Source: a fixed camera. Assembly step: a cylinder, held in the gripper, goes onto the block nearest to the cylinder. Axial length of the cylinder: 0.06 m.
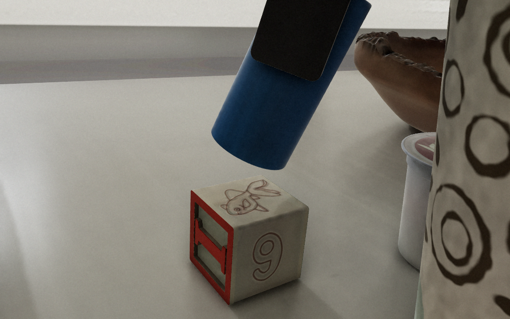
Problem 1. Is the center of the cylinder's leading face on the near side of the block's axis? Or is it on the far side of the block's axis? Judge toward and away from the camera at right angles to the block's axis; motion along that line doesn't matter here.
far side
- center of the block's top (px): (248, 197)
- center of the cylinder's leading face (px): (248, 148)
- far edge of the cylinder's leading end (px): (249, 134)
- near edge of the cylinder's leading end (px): (247, 163)
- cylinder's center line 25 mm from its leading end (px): (280, 85)
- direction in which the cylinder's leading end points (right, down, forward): [-0.43, 0.84, 0.34]
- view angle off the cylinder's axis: 71°
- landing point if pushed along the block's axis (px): (245, 185)
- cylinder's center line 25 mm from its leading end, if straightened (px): (253, 78)
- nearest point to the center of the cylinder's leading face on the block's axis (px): (251, 158)
